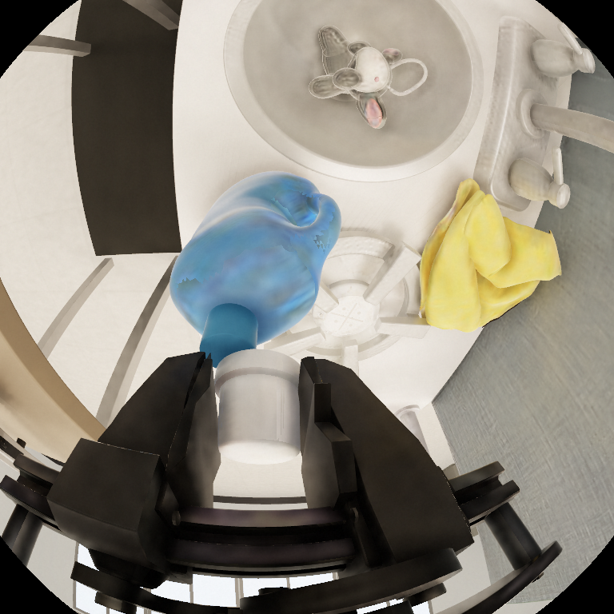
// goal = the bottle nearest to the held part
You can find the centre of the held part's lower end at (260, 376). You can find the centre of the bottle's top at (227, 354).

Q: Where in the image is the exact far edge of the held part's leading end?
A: (256, 397)
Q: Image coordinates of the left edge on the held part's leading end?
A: (216, 371)
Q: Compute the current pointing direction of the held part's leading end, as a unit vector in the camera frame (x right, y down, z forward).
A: [-0.08, -0.65, 0.75]
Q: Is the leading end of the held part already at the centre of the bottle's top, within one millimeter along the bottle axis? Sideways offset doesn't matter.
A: Yes
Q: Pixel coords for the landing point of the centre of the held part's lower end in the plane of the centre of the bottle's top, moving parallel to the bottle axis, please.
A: (260, 374)
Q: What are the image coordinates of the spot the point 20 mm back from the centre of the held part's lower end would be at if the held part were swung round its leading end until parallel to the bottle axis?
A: (259, 440)
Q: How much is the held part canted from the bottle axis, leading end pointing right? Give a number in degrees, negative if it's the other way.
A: 0
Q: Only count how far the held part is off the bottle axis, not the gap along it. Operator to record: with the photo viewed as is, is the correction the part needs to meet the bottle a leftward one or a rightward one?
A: Leftward
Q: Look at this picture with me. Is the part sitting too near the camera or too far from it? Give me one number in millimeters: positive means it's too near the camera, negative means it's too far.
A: -7 mm
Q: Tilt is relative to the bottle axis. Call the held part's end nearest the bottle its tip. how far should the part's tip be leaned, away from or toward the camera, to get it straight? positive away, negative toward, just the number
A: +2°
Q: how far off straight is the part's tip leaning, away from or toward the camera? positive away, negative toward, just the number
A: -2°
